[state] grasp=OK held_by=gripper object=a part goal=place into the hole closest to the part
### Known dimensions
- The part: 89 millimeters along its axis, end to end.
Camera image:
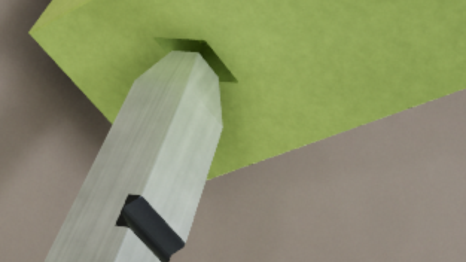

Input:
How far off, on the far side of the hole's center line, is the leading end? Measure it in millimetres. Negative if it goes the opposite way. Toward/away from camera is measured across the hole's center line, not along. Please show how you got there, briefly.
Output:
Leading end at (195, 63), hole at (196, 60)
Gap along the axis ≈ 3.0 mm
Pushed straight in, it lands at (199, 53)
Its miss has a component of 7.1 px to the near side
Scale that way ≈ 4.13 px/mm
Offset = 7.1 / 4.13 = 1.7 mm
Final answer: -1.7

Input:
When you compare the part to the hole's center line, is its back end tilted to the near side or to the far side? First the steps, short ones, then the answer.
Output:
Leading end at (195, 63)
30 mm back along its center line: (148, 178)
If it were straight, that would be at (144, 183)
The difference has a component of 6.2 px to the near side
At about 4.33 px/mm, that's 6.2 / 4.33 = 1.4 mm
Its back end leans asin(1.4 / 30) = 3° that way, so its leading end points to the far side
Final answer: near side
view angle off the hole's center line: 41 deg
